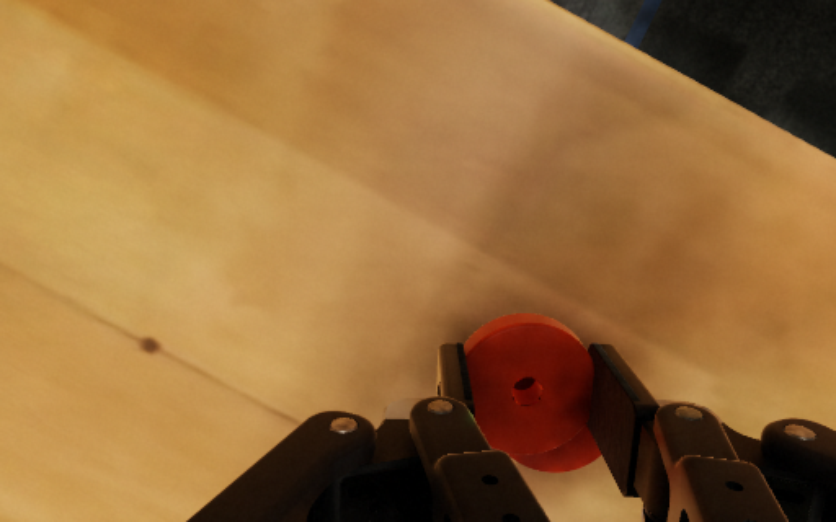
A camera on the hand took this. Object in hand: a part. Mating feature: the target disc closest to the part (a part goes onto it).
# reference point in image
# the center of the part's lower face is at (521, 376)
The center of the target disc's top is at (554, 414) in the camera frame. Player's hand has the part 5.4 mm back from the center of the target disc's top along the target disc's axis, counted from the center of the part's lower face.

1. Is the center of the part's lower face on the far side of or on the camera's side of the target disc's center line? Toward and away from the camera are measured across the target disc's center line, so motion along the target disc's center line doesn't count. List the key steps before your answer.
Leading end at (521, 376), target disc at (554, 414)
Gap along the axis ≈ 5.4 mm
Pushed straight on, it lands at (520, 369)
Its miss has a component of 50.8 px towards the camera
Scale that way ≈ 3.32 px/mm
Offset = 50.8 / 3.32 = 15.3 mm
So: Camera's side

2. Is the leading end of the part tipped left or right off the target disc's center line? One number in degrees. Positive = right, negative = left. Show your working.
Leading end at (521, 376)
10 mm back along its center line: (527, 393)
If it were straight, that would be at (523, 392)
The difference has a component of 3.6 px right
At about 3.94 px/mm, that's 3.6 / 3.94 = 0.9 mm
Its rear end leans asin(0.9 / 10) = 5° that way, so its leading end points left
So: -5
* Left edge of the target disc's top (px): (489, 425)
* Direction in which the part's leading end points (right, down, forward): [0.00, -0.24, 0.97]
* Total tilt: 6°
